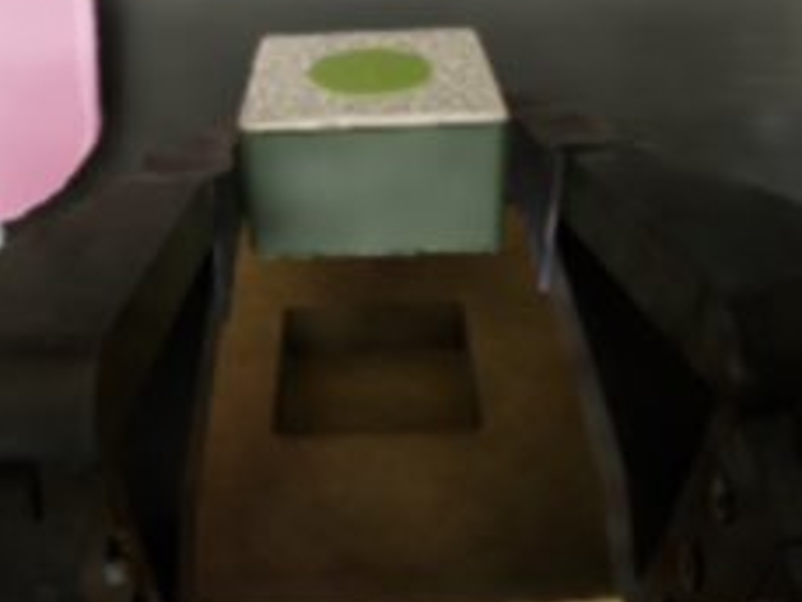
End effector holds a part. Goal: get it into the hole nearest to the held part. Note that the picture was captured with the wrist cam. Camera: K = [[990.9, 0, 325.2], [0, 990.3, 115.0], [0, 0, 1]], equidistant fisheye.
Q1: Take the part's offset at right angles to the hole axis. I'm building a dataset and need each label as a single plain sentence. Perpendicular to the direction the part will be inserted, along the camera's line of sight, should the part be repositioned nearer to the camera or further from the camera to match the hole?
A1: It should be repositioned further from the camera.
